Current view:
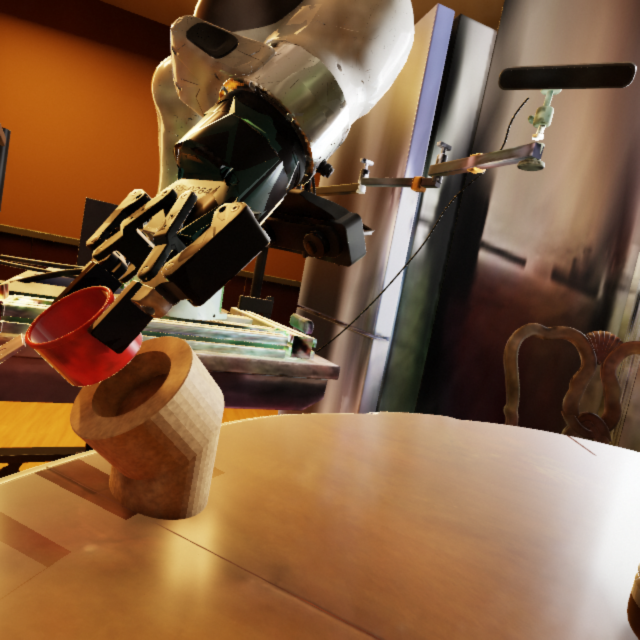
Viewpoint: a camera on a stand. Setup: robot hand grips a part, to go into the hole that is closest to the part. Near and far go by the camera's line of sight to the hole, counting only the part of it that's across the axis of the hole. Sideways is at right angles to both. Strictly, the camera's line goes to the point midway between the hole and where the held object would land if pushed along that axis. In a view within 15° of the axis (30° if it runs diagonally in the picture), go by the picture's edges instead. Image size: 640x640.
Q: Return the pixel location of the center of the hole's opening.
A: (131, 381)

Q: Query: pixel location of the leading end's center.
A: (105, 355)

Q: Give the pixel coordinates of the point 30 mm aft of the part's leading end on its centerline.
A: (74, 320)

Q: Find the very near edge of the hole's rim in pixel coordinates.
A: (148, 399)

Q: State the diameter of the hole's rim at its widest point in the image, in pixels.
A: 93 px

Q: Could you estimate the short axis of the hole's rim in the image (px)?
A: 45 px

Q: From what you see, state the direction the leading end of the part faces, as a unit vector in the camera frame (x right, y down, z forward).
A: [0.29, 0.73, 0.62]

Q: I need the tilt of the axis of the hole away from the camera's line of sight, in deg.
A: 58°

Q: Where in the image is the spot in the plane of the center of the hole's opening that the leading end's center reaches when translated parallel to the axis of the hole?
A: (116, 367)

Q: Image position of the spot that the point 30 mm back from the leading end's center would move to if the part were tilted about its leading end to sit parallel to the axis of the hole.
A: (74, 320)

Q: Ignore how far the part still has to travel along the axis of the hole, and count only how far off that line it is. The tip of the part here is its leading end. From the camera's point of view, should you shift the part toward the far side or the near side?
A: The near side

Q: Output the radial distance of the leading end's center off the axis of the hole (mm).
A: 25 mm
